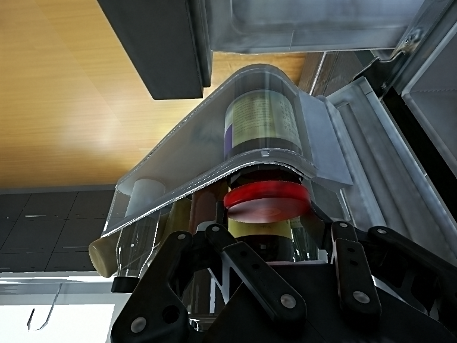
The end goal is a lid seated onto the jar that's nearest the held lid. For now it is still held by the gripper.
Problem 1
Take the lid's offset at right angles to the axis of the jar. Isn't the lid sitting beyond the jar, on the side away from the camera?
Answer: No
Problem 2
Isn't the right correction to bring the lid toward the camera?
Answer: No
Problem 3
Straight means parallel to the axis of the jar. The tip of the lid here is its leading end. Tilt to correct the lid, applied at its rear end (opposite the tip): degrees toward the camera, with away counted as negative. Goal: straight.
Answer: 3°
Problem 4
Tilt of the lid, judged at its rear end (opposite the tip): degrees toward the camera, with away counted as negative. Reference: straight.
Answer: -3°
